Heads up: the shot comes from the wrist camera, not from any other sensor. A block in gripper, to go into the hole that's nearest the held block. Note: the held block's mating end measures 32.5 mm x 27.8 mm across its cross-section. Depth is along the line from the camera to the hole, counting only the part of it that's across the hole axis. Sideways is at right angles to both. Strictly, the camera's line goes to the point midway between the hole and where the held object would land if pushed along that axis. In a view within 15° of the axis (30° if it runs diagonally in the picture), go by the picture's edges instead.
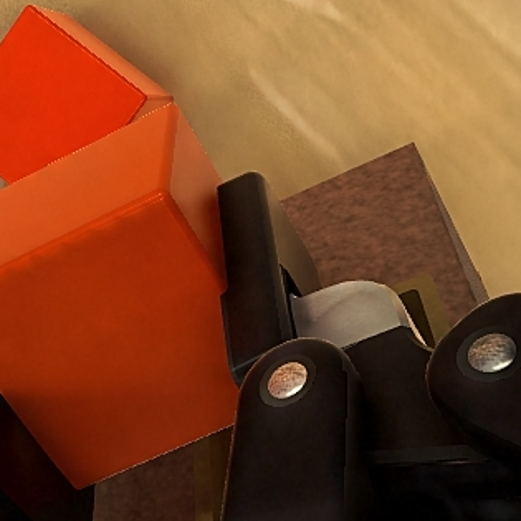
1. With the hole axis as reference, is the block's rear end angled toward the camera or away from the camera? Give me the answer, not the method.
away
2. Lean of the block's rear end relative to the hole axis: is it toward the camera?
no
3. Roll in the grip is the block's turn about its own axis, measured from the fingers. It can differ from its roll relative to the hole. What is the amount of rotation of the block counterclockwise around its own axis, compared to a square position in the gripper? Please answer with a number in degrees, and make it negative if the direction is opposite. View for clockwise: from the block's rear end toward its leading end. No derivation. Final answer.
1
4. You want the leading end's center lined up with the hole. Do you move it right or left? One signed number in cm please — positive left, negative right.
-1.39
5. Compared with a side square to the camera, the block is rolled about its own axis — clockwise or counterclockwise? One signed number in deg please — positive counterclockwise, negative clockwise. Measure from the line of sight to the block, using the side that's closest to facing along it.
-22
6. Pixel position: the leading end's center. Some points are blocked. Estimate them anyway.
(184, 382)
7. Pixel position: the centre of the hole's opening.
(321, 406)
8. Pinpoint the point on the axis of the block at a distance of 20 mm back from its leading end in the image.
(109, 271)
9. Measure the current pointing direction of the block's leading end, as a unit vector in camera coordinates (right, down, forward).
[0.48, 0.80, 0.36]
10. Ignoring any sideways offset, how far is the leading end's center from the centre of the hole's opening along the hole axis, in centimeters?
1.79 cm
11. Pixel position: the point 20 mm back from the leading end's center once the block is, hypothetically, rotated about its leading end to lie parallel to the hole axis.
(110, 284)
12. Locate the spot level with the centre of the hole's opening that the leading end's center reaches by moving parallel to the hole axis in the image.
(242, 459)
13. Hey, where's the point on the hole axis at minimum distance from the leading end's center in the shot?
(269, 327)
